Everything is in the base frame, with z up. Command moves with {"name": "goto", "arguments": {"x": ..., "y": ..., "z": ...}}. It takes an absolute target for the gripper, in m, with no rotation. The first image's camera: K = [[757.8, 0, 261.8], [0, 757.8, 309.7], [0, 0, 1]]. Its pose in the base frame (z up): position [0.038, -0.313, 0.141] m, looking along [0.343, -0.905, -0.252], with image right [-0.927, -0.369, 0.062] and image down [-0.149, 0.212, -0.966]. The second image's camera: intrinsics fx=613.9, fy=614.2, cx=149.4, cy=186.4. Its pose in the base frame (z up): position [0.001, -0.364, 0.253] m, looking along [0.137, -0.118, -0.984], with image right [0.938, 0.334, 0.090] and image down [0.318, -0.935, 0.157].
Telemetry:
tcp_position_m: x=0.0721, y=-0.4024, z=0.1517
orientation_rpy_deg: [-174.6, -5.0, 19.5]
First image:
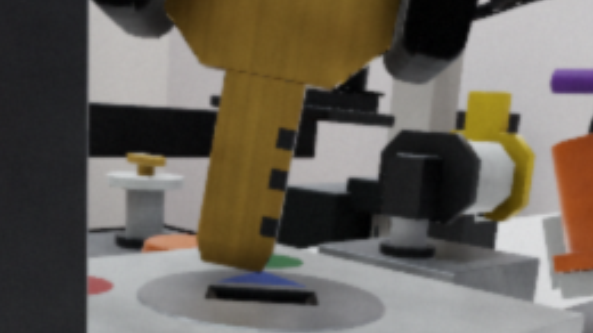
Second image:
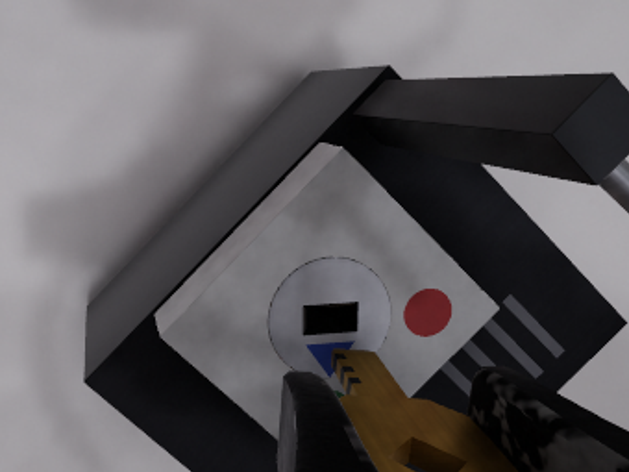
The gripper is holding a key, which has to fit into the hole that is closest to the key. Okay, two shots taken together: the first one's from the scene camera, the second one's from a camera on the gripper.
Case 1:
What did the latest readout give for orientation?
[-174.6, -5.0, 19.5]
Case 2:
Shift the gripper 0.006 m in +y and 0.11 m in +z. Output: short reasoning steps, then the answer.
Now at x=0.0721, y=-0.4024, z=0.1517
Move by x=0.0000, y=0.0060, z=0.1100
x: 0.0721 + 0.0000 = 0.0721
y: -0.4024 + 0.0060 = -0.3964
z: 0.1517 + 0.1100 = 0.2617
Answer: {"name": "goto", "arguments": {"x": 0.0721, "y": -0.3964, "z": 0.2617}}
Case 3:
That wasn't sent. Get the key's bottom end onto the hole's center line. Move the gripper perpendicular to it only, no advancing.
{"name": "goto", "arguments": {"x": 0.0654, "y": -0.3964, "z": 0.1517}}
